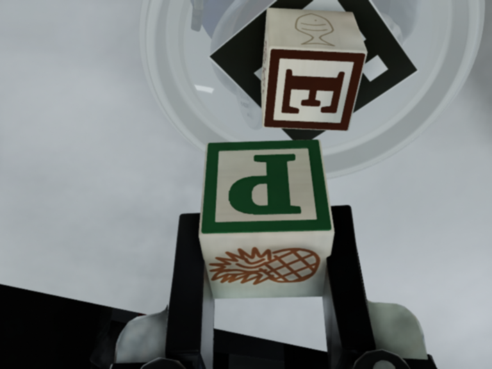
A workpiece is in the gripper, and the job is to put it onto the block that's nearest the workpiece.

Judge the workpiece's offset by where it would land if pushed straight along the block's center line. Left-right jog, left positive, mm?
-16.4 mm

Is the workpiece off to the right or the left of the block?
It's off to the left.

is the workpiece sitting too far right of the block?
no

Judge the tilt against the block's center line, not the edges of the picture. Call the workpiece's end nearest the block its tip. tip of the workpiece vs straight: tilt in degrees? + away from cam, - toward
-5.9°

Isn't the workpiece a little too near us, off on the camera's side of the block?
No

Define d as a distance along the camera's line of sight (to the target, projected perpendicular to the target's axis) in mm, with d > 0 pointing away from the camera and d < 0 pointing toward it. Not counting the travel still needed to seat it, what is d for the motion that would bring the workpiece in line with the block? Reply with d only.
-5.8

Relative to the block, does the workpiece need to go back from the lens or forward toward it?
Forward toward the lens, 5.8 mm.

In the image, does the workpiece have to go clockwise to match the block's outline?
Yes.
